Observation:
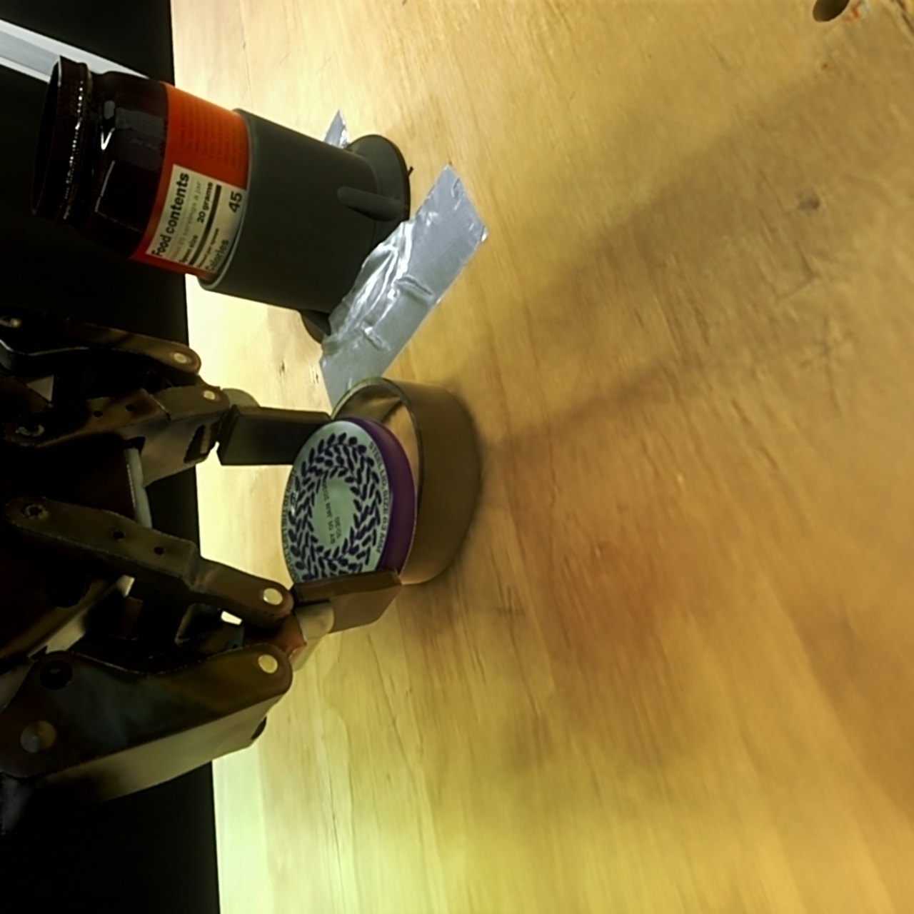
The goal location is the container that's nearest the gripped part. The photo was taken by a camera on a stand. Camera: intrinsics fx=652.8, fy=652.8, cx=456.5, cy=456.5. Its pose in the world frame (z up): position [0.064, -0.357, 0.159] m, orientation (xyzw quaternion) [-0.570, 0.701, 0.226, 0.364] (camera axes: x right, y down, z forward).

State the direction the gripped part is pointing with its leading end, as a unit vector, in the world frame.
[-0.01, 0.09, -1.00]

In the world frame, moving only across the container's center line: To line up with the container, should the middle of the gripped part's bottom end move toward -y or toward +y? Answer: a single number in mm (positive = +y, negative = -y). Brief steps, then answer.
Move toward the bottom of the picture ≈ -12.1 mm, along [-0.97, 0.24, 0.00]
Move away from the viewer ≈ 25.8 mm, along [0.24, 0.97, 0.00]
y: -12.1 × 0.24 + 25.8 × 0.97 = 22.1 mm
So: 22.1

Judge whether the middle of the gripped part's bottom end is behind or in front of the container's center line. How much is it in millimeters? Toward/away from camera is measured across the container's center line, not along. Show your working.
Leading end at [353, 514], container at [362, 481]
Gap along the axis ≈ 18.3 mm
Pushed straight in, it lands at [396, 516]
Its miss has a component of 37.3 px toward the viewer
Scale that way ≈ 1.45 px/mm
Offset = 37.3 / 1.45 = 25.7 mm
So: 25.7 mm in front

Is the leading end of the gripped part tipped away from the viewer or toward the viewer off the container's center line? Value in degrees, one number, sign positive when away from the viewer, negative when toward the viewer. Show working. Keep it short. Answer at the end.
If it were straight, the gripped part would be seen about 59° from end-on
It's seen about 54° from end-on
Its back end leans 59 - 54 = 5° toward the viewer, so its leading end points away from the viewer
So: 5

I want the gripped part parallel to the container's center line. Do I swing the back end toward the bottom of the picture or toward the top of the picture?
Down

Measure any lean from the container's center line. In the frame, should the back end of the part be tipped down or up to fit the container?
down

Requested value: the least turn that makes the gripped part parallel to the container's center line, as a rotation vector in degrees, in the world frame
[-5, 0, 0]

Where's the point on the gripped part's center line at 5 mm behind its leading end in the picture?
[340, 513]

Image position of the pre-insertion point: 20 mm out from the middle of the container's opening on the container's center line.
[316, 477]
